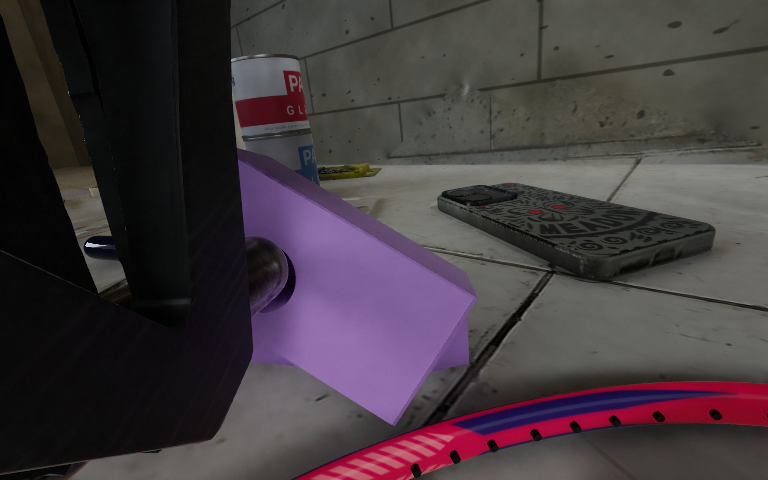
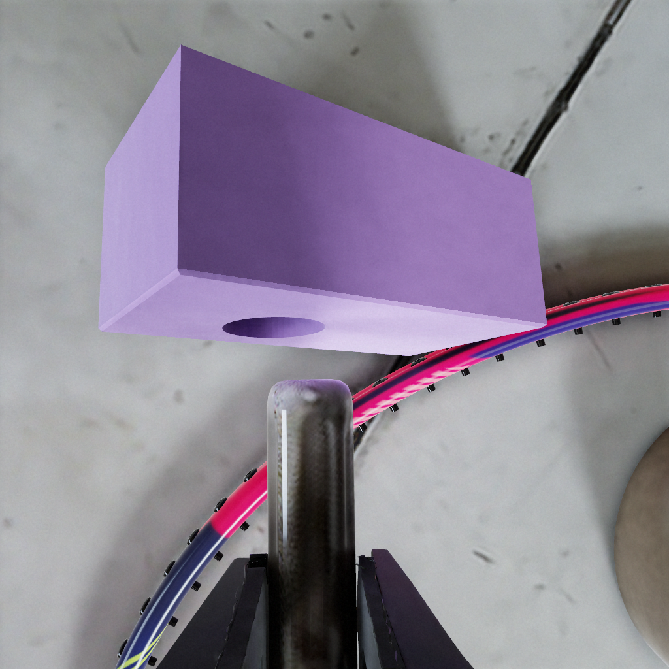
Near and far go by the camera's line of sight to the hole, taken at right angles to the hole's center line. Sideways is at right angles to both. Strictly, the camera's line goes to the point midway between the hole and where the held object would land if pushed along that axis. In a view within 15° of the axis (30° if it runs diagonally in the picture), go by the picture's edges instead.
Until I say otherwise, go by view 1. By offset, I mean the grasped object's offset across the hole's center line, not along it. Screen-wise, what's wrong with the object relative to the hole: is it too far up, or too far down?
It's too far up on the screen.

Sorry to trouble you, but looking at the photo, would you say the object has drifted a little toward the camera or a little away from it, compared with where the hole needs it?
toward

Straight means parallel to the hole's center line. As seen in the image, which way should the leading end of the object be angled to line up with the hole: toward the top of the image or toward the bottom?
bottom

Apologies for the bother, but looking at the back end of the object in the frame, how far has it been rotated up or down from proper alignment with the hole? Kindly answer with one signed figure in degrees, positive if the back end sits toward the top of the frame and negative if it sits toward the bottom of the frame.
-6°

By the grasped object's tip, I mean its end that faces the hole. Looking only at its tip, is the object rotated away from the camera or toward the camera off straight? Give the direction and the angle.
Toward the camera, 3°

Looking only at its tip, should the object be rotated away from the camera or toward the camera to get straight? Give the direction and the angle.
Away from the camera, 3°

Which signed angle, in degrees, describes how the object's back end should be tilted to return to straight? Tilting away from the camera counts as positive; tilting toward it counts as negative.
-3°
